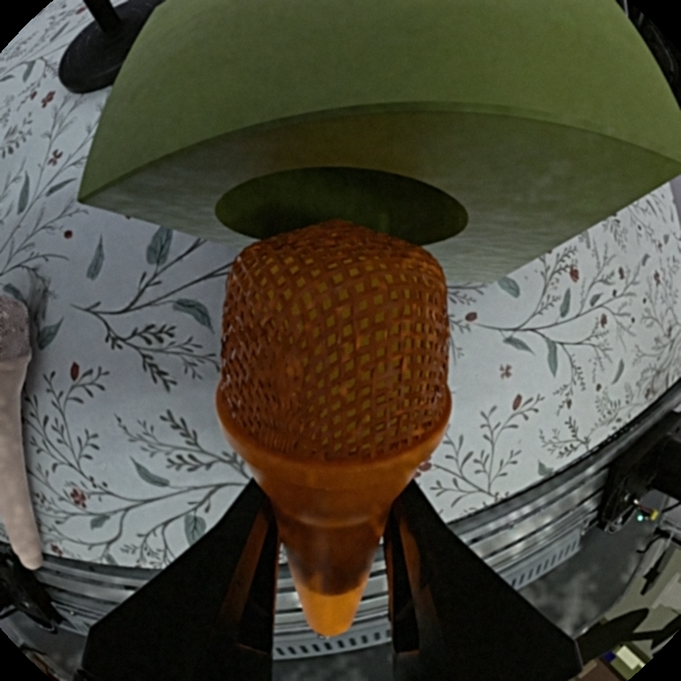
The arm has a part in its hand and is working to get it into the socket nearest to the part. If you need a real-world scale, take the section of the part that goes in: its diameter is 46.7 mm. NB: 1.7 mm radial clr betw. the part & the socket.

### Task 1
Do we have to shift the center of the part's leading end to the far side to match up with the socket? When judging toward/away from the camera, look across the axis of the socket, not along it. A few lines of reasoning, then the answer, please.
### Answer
Leading end at (338, 218), socket at (341, 223)
Gap along the axis ≈ 1.7 mm
Pushed straight in, it lands at (338, 209)
Its miss has a component of 14.0 px to the near side
Scale that way ≈ 1.64 px/mm
Offset = 14.0 / 1.64 = 8.5 mm
Answer: yes
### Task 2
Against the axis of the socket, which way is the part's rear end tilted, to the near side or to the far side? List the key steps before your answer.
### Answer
If it were straight, the part would be seen about 72° from end-on
It's seen about 92° from end-on
Its rear end leans 92 - 72 = 20° to the far side, so its leading end points to the near side
Answer: far side
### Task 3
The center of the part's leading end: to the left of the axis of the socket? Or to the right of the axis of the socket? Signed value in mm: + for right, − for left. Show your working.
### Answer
Leading end at (338, 218), socket at (341, 223)
Gap along the axis ≈ 1.7 mm
Pushed straight in, it lands at (338, 209)
Its miss has a component of 3.3 px left
Scale that way ≈ 5.3 px/mm
Offset = 3.3 / 5.3 = 0.6 mm
Answer: -0.6
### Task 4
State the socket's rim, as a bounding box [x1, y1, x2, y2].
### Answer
[215, 166, 467, 250]
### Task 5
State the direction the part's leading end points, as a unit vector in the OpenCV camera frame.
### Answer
[0.03, -0.91, -0.42]
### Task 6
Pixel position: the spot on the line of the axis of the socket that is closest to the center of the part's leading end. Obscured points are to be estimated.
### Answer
(340, 231)
